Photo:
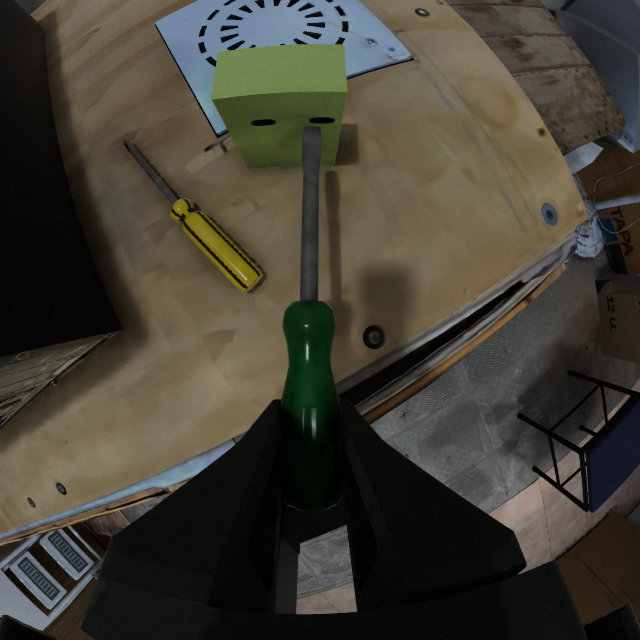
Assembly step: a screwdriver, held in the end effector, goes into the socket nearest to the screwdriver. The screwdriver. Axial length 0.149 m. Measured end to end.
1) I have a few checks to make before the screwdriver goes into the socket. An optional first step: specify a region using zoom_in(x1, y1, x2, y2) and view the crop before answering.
zoom_in(270, 100, 380, 210)
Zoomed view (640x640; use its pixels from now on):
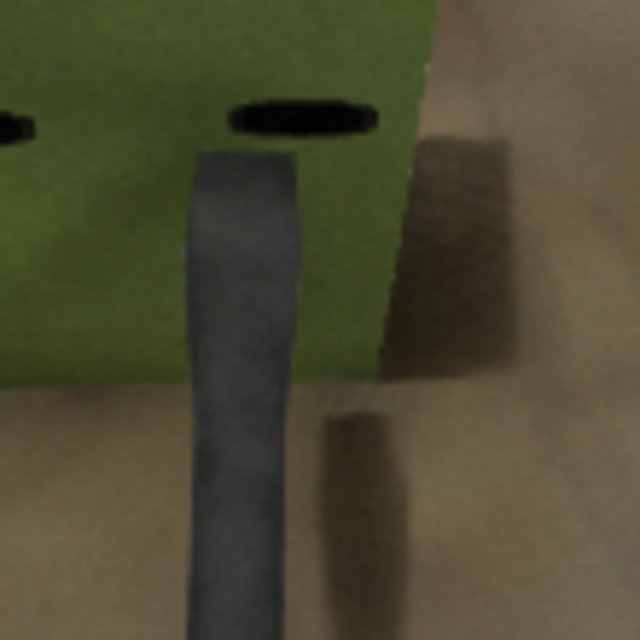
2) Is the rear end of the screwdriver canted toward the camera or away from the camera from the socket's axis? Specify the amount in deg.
13 degrees toward
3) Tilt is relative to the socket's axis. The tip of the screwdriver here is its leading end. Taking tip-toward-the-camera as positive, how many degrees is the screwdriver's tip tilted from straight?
-13 degrees
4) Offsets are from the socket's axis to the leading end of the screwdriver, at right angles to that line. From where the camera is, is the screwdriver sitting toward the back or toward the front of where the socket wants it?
front
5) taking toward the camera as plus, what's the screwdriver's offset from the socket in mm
+3.4 mm
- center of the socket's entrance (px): (303, 119)
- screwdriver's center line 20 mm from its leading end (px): (244, 360)
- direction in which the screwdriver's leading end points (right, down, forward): [-0.01, -0.99, 0.14]
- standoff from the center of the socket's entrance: 5.3 mm
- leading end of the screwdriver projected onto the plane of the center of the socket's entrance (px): (244, 98)
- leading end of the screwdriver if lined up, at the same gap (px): (304, 175)
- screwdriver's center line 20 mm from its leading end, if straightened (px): (248, 390)
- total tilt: 13 degrees
